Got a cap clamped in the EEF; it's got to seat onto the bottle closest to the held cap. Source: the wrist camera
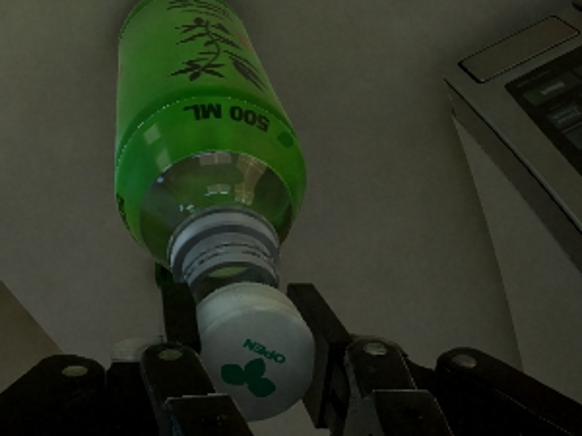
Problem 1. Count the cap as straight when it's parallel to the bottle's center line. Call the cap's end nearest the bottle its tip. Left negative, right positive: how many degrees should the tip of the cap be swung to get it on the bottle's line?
5°

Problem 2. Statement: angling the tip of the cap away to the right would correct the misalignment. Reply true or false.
true

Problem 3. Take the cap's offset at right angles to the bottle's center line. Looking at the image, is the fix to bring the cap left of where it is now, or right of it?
The fix is to bring it left.

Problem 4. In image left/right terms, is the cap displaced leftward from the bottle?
No

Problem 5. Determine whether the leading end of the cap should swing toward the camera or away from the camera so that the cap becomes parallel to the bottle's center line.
toward

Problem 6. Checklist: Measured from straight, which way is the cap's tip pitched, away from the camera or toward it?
The tip is pitched 20° away from the camera.
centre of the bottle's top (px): (232, 298)
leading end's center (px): (243, 337)
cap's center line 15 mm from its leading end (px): (253, 363)
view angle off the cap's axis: 25 deg
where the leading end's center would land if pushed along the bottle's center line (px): (236, 297)
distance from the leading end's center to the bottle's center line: 1.0 mm
